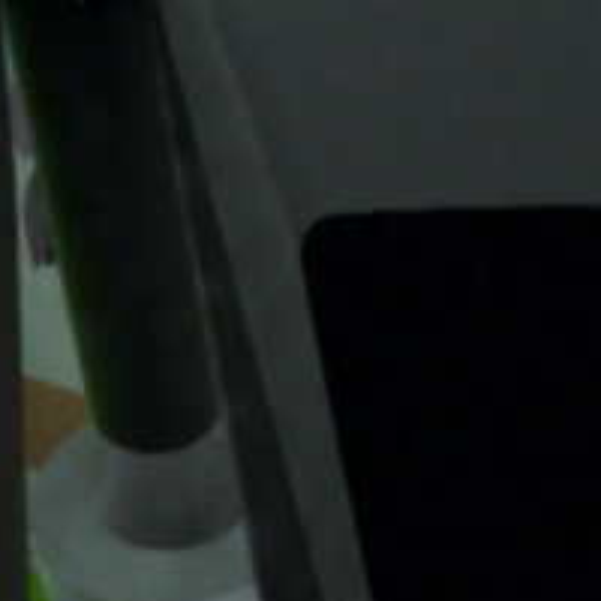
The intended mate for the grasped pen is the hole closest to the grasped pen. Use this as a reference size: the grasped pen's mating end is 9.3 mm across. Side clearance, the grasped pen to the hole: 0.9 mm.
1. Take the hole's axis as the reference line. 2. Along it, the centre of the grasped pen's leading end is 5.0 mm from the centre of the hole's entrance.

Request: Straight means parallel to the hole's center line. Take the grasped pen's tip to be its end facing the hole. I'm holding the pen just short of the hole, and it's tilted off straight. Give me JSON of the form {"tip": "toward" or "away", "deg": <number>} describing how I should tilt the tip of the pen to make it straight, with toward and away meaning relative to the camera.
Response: {"tip": "toward", "deg": 5.7}

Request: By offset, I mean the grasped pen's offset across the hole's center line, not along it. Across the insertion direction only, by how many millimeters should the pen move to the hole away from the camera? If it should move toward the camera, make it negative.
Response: -3 mm

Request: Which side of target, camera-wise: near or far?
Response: Far.

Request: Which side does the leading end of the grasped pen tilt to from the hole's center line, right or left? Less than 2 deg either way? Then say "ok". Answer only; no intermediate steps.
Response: ok

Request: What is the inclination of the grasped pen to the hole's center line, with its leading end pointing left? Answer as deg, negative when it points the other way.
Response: 1.0

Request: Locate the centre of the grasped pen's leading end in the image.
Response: [159, 409]

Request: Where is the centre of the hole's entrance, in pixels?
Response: [176, 489]

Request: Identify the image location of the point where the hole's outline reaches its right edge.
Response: [257, 472]

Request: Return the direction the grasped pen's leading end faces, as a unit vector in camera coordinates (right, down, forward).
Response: [0.16, 0.81, 0.56]

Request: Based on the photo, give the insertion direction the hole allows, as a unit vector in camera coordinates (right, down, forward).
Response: [0.19, 0.86, 0.47]

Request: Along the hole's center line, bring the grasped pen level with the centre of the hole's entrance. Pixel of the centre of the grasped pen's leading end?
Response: [170, 464]
